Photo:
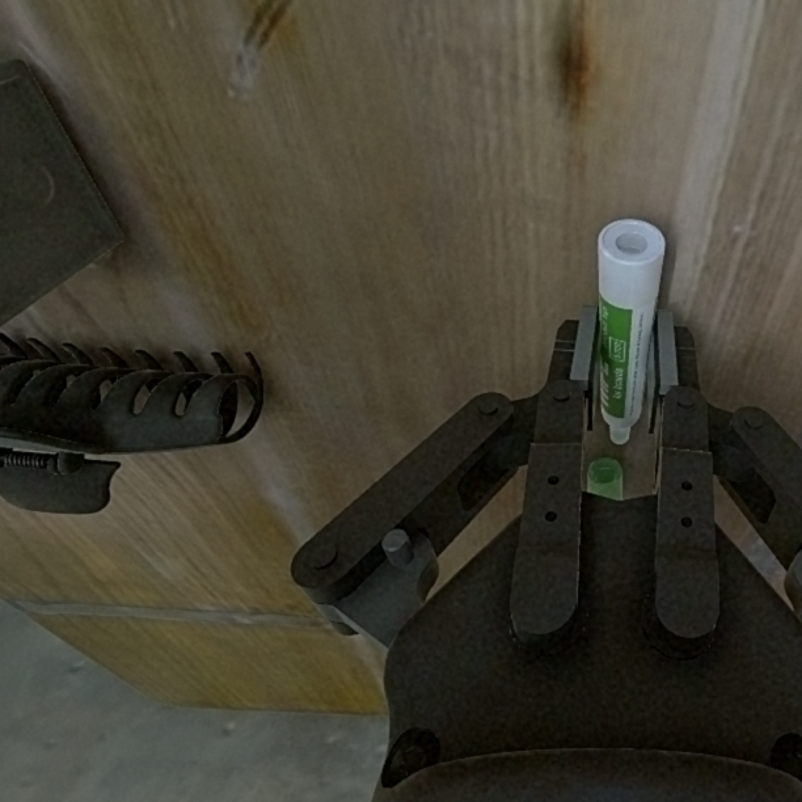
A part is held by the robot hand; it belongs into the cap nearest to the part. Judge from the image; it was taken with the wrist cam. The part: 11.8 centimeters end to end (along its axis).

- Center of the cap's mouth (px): (605, 470)
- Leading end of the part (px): (617, 444)
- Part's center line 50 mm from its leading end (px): (620, 380)
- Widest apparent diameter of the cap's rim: 30 px
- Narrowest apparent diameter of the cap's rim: 24 px
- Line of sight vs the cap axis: 36°
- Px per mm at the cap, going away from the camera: 1.8
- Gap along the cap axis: 13.8 mm
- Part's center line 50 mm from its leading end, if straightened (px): (618, 361)
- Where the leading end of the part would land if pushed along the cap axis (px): (616, 462)
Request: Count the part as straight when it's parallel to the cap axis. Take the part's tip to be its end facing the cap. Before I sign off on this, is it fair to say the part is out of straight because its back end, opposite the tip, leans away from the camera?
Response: No
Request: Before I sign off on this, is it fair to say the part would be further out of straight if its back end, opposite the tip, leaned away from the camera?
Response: No
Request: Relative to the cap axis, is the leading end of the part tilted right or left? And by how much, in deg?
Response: Left, 1°
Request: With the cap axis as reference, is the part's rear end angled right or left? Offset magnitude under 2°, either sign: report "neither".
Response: neither
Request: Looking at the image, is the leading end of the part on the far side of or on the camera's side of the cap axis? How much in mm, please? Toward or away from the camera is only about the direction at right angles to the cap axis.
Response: Far side, 4.4 mm
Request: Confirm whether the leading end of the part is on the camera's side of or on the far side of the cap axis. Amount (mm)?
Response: Far side, 4.4 mm
